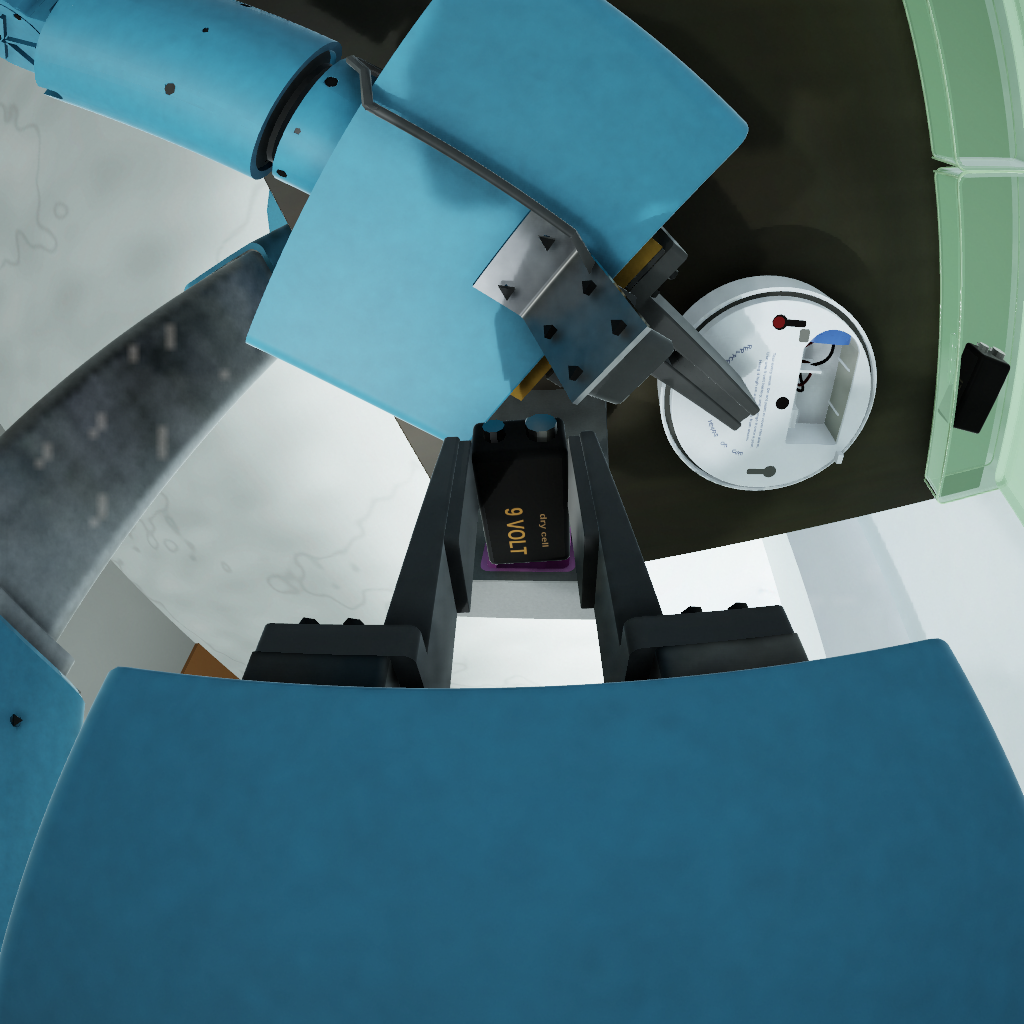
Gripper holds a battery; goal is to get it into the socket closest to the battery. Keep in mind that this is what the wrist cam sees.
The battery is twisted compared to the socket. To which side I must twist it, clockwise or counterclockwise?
Clockwise

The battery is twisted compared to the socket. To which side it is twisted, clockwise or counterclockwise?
Counterclockwise

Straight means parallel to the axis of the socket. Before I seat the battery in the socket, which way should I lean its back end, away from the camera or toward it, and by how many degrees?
Away from the camera, by 4 degrees.

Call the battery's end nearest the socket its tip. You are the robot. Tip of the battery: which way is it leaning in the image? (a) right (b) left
b

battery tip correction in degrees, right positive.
2

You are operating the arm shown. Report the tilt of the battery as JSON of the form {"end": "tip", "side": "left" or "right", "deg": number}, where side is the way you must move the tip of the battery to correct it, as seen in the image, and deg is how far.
{"end": "tip", "side": "right", "deg": 2}
